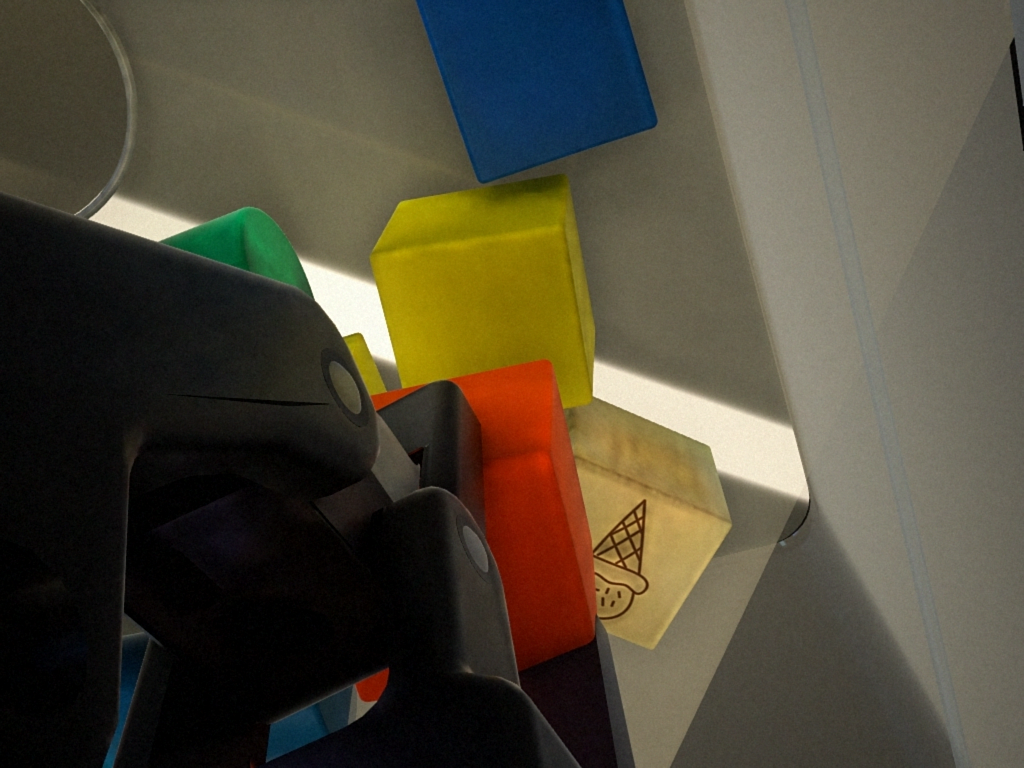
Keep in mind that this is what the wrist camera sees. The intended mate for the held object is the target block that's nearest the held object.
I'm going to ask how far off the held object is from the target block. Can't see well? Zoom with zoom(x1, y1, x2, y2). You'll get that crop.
zoom(200, 100, 710, 610)
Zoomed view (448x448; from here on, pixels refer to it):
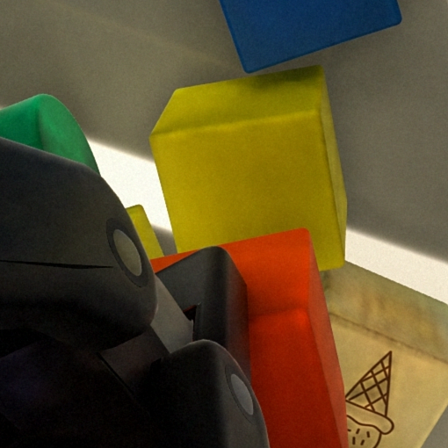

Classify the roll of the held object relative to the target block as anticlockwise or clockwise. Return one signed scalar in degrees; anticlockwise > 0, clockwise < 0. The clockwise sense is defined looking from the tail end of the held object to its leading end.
+2.9

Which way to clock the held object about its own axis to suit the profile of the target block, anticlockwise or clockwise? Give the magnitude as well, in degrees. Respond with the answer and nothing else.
Clockwise, 2.9°

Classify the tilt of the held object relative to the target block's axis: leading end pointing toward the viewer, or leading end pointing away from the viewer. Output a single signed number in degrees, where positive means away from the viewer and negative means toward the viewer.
+0.2

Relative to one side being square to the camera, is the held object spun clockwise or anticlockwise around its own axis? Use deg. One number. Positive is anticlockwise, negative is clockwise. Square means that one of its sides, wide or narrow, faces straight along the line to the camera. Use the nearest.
+21.0

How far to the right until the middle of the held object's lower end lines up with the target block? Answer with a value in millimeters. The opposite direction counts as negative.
+0.3

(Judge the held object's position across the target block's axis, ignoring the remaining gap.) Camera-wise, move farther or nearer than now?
Nearer

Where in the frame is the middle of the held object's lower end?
[233, 327]

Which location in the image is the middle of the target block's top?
[250, 205]

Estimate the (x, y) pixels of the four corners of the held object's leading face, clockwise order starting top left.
[112, 264], [308, 223], [347, 387], [164, 421]

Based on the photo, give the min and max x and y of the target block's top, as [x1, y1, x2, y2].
[147, 108, 347, 295]

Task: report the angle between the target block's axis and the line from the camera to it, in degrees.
22.3°

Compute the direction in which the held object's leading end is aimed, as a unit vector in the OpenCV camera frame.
[0.03, -0.41, 0.91]

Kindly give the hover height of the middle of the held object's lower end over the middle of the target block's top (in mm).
27.6 mm

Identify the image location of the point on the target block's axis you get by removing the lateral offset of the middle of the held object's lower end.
[241, 274]

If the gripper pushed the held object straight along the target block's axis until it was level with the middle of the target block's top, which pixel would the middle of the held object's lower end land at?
[242, 252]

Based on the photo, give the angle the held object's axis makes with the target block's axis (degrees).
0.3°
